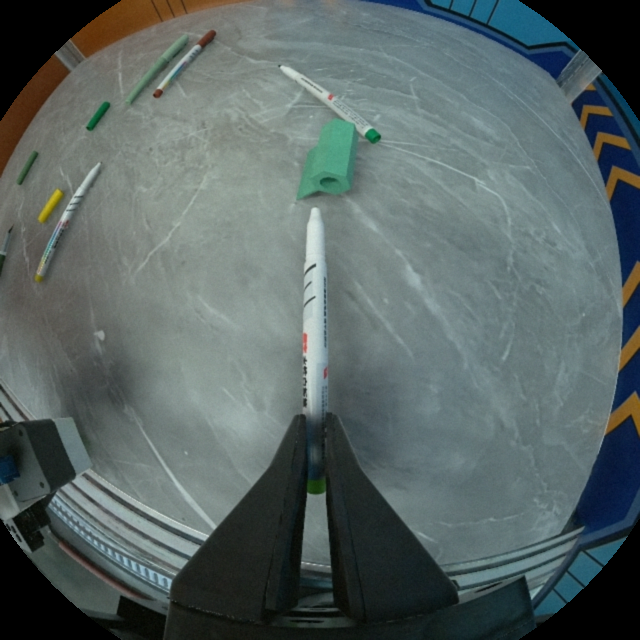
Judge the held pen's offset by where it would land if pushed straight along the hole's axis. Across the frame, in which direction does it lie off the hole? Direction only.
left
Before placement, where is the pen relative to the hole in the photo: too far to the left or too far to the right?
It's too far to the left.
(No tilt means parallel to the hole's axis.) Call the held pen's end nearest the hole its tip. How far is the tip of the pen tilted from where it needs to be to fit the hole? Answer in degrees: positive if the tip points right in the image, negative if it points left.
-9°
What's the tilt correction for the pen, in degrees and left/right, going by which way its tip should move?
9° right
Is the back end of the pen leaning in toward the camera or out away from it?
toward
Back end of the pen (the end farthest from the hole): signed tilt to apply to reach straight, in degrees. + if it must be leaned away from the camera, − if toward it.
8°
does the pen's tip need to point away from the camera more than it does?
no
